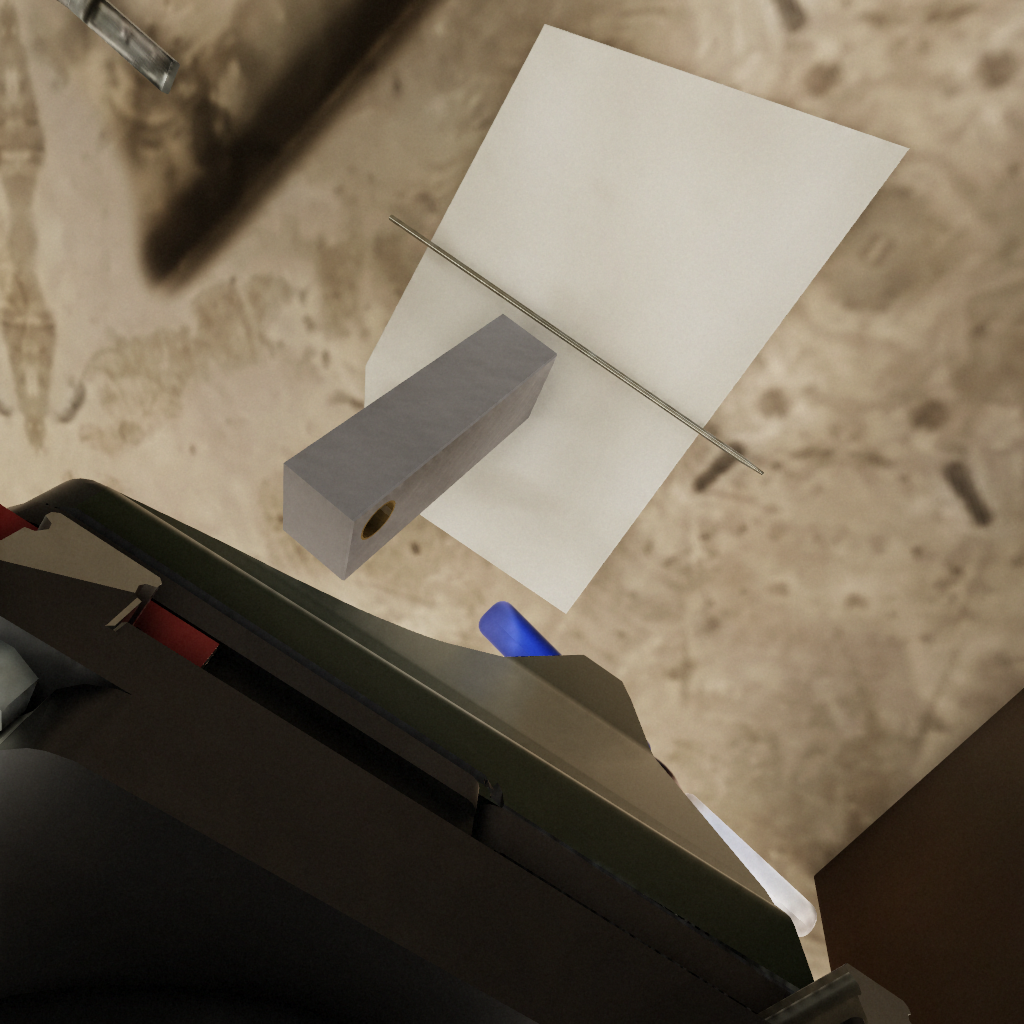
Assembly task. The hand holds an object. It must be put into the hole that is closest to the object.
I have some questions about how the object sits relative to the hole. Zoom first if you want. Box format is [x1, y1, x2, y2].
[290, 450, 520, 680]
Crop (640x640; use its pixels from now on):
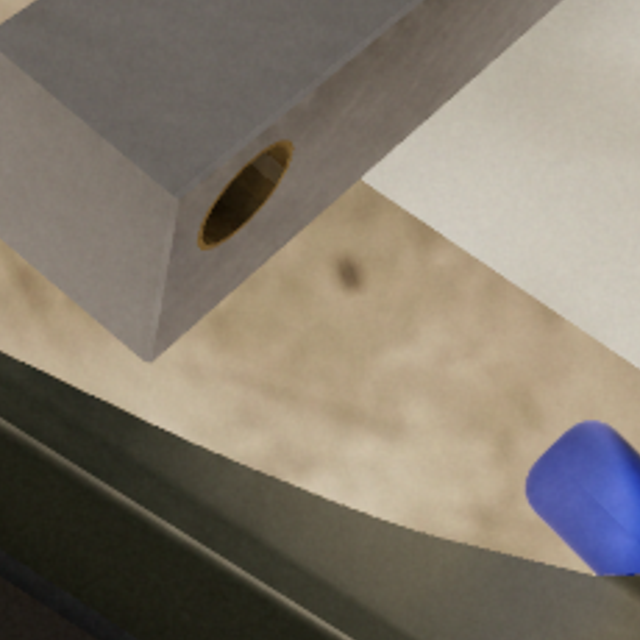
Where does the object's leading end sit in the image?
(549, 446)
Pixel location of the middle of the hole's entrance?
(246, 195)
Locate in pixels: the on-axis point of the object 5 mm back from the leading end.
(591, 486)
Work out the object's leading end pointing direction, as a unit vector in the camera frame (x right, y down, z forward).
[-0.73, -0.67, 0.16]
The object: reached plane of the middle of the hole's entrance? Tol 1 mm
No
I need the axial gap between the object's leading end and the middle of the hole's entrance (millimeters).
34
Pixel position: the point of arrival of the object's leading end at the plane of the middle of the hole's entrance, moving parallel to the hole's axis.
(252, 200)
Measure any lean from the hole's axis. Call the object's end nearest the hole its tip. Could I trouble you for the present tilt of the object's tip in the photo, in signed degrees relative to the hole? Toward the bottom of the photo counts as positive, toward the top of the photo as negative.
-4°
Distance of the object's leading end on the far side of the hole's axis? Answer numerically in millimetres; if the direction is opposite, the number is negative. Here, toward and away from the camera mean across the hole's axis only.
3
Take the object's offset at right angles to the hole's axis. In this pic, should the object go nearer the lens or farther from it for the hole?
Nearer
